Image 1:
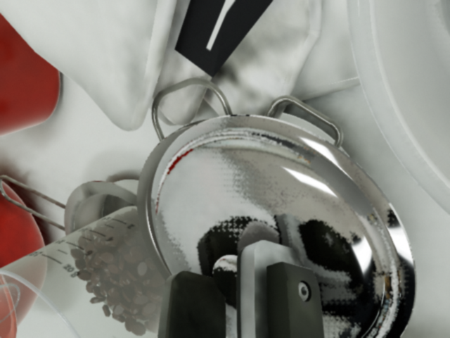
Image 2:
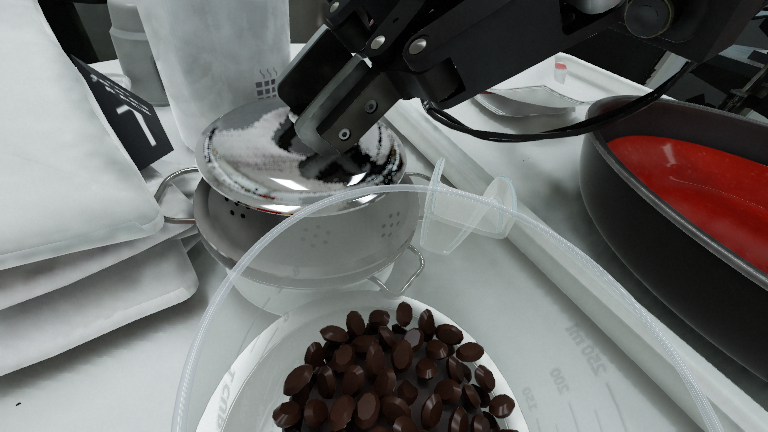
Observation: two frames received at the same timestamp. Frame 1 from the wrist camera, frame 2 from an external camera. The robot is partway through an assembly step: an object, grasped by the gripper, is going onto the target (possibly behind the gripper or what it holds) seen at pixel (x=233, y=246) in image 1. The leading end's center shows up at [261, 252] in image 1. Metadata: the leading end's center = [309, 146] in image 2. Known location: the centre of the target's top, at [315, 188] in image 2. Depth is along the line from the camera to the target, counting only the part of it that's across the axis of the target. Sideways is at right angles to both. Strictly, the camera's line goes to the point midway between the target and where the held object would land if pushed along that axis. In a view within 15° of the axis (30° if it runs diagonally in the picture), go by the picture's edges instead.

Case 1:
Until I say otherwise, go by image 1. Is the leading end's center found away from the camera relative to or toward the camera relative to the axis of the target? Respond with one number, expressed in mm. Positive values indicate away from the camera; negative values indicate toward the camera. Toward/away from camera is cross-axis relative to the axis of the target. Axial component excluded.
-17.7

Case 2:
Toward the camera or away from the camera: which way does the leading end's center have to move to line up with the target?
Away

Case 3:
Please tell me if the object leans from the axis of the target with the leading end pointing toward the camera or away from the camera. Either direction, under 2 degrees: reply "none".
none

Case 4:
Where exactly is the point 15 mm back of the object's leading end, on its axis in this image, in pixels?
[239, 277]

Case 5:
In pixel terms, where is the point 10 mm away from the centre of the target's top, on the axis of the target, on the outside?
[220, 260]

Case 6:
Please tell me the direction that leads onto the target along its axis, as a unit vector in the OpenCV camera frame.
[0.51, -0.37, 0.78]

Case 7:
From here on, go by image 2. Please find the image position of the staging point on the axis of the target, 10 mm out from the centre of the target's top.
[315, 170]

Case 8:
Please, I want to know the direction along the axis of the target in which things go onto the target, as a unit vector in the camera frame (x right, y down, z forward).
[-0.16, 0.72, 0.68]

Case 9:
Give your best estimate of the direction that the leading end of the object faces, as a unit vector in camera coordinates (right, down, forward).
[-0.16, 0.70, 0.69]

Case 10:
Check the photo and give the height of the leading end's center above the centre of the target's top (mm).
10.2 mm

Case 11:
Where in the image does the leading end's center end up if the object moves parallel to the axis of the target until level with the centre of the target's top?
[309, 163]

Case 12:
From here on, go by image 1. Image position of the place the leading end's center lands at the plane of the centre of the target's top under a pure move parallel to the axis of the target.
[273, 237]

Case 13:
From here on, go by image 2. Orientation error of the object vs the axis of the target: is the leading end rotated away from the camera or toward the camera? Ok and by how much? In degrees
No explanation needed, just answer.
Away, 1 degree

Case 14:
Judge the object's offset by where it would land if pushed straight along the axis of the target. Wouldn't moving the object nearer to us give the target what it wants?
Yes

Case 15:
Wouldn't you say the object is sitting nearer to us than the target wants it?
No
